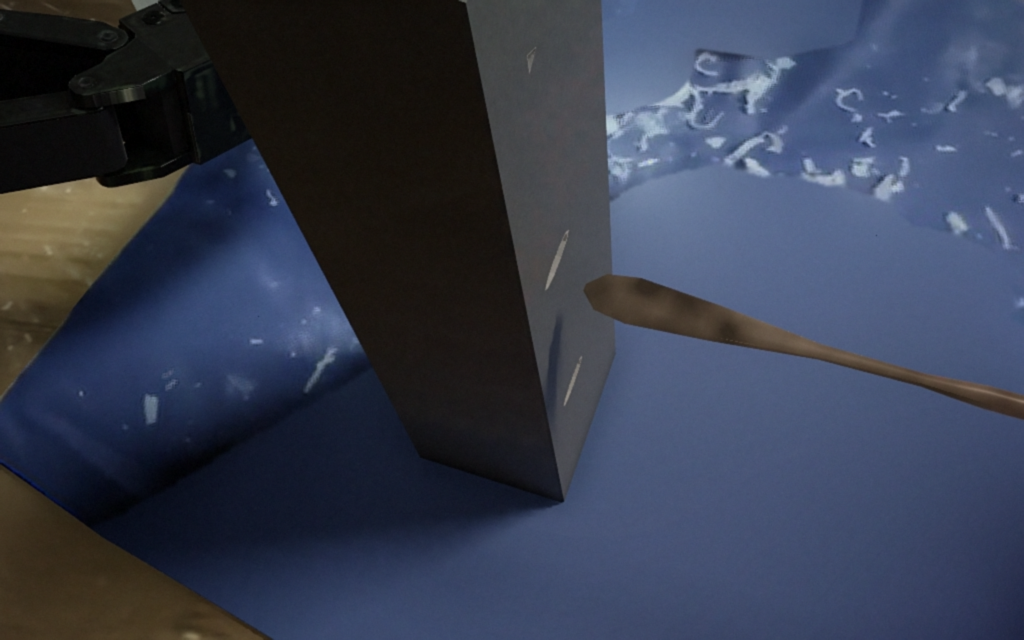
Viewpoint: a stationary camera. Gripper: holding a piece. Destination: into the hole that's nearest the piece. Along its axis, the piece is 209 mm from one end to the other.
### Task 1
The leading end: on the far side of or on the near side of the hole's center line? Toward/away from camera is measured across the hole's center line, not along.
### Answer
Far side
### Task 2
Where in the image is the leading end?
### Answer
(584, 287)
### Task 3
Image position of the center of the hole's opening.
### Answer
(557, 259)
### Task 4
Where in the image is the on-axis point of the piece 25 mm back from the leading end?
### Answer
(721, 324)
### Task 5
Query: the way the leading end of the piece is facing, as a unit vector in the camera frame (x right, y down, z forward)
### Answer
[-0.93, -0.26, 0.25]
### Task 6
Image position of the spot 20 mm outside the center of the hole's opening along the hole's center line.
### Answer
(668, 289)
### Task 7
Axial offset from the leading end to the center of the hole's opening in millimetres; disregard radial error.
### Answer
5 mm
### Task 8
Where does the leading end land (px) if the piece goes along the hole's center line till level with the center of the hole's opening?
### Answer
(560, 280)
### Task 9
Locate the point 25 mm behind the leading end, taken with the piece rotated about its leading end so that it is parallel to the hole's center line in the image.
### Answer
(721, 324)
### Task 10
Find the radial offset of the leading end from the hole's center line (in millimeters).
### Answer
8
